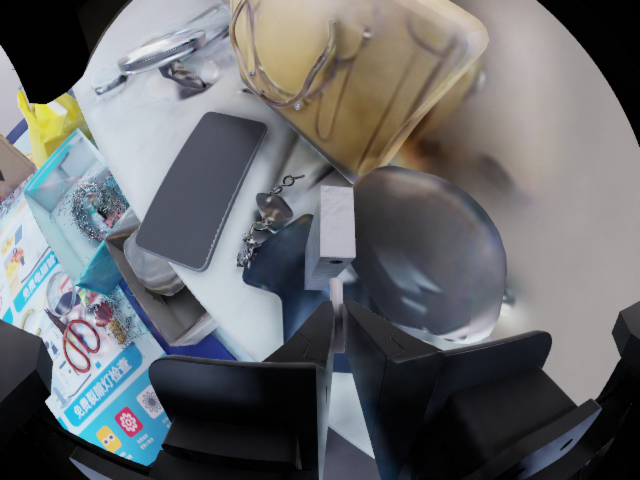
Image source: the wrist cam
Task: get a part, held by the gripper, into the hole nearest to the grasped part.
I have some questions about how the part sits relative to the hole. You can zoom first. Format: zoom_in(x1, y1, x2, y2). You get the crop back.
zoom_in(270, 230, 390, 350)
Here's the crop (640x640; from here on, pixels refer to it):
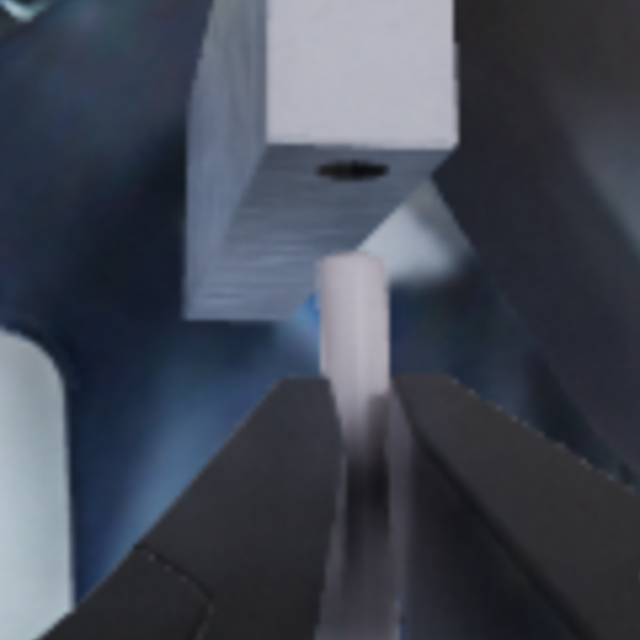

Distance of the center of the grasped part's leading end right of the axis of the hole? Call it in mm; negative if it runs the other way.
-0.1

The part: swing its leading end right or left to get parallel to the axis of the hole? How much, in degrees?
Right, 2°

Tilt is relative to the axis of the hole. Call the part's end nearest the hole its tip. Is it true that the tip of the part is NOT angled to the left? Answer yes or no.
no

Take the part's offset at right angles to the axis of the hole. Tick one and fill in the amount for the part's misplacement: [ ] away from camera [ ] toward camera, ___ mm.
Away from camera, 5.1 mm

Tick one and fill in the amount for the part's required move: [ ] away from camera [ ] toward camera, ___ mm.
Toward camera, 5.1 mm
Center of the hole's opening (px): [352, 171]
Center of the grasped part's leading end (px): [351, 259]
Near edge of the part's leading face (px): [351, 250]
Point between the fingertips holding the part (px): [349, 438]
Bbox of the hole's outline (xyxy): [314, 161, 391, 180]
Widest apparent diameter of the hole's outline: 77 px
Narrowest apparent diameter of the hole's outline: 18 px
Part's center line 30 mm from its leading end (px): [362, 622]
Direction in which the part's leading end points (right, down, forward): [-0.01, -0.92, 0.40]
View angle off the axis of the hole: 76°
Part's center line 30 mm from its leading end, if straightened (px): [350, 621]
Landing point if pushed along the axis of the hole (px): [351, 185]
